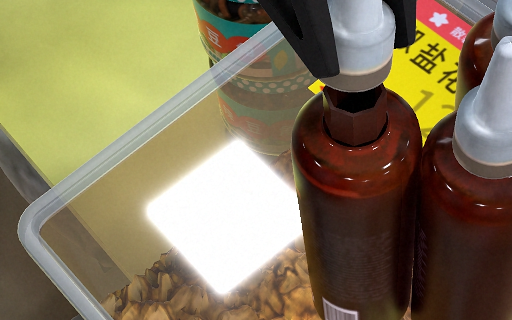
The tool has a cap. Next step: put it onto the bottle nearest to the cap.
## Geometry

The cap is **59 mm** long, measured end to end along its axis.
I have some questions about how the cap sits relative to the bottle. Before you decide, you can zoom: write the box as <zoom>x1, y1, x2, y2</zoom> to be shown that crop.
<zoom>260, 0, 440, 180</zoom>
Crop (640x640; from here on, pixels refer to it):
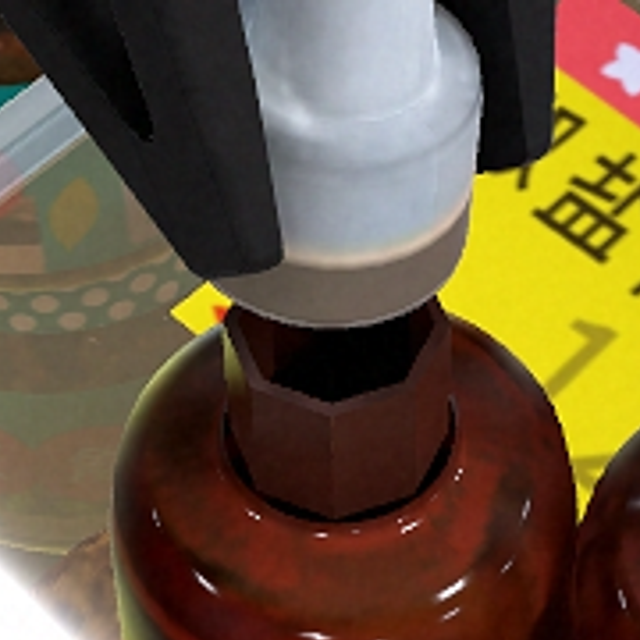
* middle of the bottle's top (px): [335, 322]
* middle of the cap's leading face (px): [322, 226]
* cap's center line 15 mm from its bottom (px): [333, 112]
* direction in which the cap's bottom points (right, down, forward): [0.01, 0.63, 0.77]
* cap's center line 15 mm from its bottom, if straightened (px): [319, 128]
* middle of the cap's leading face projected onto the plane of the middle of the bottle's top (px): [324, 294]
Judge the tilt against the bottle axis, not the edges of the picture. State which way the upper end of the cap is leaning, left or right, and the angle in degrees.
Right, 5 degrees
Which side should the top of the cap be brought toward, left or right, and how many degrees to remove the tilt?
Left, 5°
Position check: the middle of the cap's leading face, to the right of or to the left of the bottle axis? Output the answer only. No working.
left
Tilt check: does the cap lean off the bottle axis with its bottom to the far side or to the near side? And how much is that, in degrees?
near side, 7°
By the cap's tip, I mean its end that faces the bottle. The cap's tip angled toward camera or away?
toward
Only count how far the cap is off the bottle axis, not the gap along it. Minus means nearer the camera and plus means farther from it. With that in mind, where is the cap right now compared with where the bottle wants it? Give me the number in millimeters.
+3 mm
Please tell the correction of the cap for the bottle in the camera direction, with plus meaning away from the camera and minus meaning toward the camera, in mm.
-3 mm
